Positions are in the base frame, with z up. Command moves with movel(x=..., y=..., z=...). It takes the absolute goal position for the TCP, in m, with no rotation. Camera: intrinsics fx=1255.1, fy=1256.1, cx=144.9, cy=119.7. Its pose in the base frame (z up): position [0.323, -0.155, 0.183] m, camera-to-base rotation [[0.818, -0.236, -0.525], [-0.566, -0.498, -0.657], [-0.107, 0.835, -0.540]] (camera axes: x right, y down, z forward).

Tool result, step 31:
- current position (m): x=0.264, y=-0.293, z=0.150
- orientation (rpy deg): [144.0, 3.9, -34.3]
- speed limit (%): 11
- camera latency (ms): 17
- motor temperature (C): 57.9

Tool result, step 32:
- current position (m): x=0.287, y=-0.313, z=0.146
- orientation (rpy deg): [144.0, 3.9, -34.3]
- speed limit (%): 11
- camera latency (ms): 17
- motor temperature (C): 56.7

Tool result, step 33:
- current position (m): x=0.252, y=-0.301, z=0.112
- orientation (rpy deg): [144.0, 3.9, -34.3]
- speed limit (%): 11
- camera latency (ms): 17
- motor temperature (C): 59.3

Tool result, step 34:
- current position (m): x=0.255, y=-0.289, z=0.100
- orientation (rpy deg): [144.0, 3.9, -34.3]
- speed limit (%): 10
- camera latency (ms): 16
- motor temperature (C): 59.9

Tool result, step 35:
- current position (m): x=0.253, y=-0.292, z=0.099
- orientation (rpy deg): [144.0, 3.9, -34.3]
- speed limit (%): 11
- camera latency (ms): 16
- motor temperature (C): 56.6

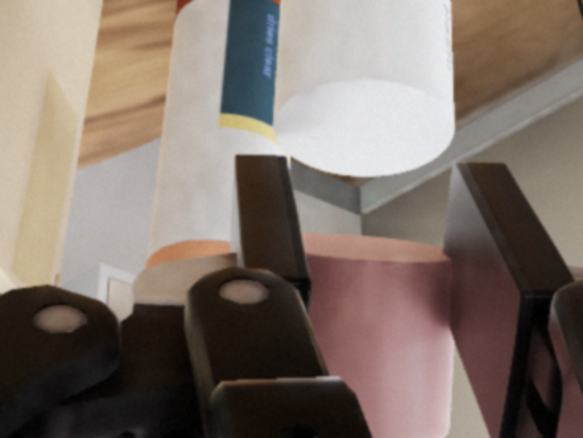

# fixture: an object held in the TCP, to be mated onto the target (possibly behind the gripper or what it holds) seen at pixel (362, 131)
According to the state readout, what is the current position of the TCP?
x=0.253, y=-0.292, z=0.099
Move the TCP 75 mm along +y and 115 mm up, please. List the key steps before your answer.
Now at x=0.253, y=-0.292, z=0.099
Move by x=0.000, y=0.075, z=0.115
x: 0.253 + 0.000 = 0.253
y: -0.292 + 0.075 = -0.217
z: 0.099 + 0.115 = 0.214
Answer: movel(x=0.253, y=-0.217, z=0.214)
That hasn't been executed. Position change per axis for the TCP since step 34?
x=-0.002, y=-0.003, z=-0.001
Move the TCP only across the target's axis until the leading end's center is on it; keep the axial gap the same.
movel(x=0.252, y=-0.295, z=0.099)
